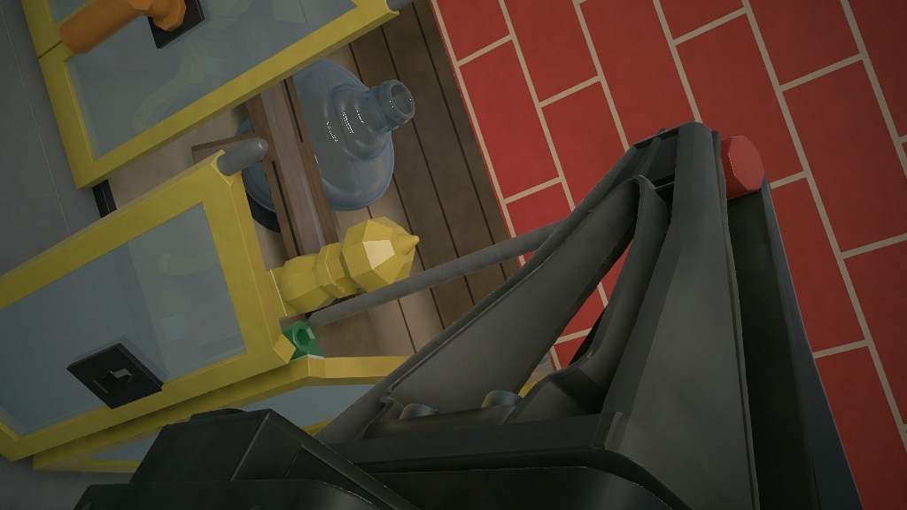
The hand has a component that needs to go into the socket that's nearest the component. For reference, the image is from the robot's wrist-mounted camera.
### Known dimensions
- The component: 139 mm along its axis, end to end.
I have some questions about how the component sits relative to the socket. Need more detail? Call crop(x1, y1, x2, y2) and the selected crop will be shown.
crop(260, 250, 410, 400)
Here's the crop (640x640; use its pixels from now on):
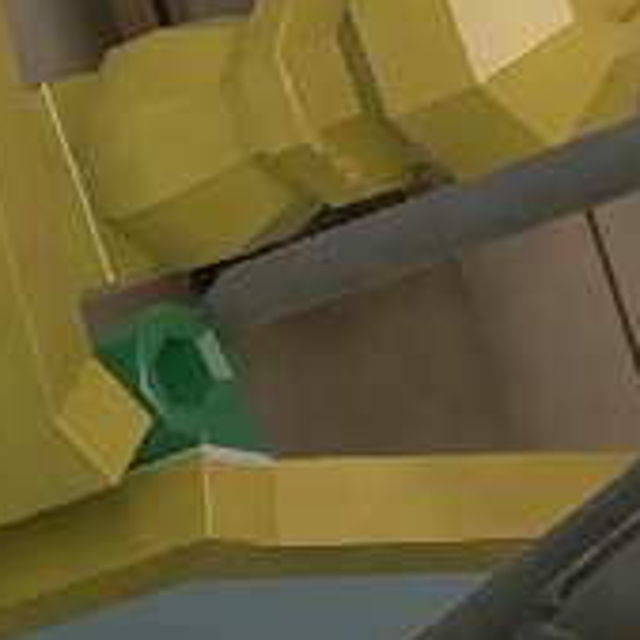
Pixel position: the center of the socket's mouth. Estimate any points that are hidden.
[191, 369]
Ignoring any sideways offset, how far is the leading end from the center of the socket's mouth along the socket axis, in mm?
1.9 mm
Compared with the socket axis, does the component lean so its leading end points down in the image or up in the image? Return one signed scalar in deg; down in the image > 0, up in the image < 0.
0
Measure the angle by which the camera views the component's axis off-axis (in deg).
32°
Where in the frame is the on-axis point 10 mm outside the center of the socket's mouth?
[304, 328]
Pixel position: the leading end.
[210, 308]
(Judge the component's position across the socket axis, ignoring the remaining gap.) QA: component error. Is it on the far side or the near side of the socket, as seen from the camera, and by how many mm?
Far side, 1.5 mm
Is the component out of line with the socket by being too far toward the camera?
No
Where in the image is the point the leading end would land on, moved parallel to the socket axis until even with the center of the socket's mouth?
[189, 316]
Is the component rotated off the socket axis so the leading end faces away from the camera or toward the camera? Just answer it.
Away
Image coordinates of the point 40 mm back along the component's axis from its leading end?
[567, 179]
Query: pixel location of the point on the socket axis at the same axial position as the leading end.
[212, 362]
